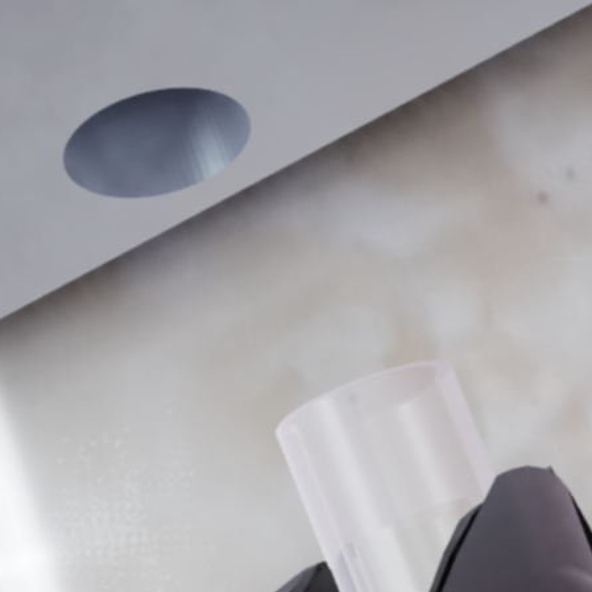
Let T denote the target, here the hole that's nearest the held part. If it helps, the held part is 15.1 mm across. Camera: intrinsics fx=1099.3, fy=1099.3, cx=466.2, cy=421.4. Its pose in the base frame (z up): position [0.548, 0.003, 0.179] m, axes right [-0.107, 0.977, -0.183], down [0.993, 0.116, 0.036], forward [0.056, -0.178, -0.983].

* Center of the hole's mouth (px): (159, 146)
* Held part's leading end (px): (364, 399)
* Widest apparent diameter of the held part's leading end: 188 px
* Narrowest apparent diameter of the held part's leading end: 41 px
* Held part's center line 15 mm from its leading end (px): (432, 573)
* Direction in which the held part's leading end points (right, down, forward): [-0.37, -0.91, 0.16]
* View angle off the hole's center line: 58.4°
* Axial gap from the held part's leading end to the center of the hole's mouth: 3.0 cm
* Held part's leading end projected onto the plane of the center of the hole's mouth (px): (251, 90)
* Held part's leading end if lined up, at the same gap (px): (261, 449)
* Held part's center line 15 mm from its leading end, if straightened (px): (428, 573)

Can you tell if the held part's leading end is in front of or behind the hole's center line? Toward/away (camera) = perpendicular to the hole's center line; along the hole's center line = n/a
In front

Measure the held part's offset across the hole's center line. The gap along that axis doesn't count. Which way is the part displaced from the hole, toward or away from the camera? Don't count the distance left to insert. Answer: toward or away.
toward

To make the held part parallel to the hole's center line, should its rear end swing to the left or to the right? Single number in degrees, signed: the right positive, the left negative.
-1.5

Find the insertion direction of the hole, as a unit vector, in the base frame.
[-0.85, -0.49, -0.20]

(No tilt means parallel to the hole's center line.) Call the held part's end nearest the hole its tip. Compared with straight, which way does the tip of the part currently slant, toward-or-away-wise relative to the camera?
Toward the camera

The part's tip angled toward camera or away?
toward

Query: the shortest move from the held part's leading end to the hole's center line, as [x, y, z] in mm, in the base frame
[5.2, -8.6, -1.0]

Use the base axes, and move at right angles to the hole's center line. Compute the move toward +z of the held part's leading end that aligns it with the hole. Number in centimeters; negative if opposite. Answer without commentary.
-0.1
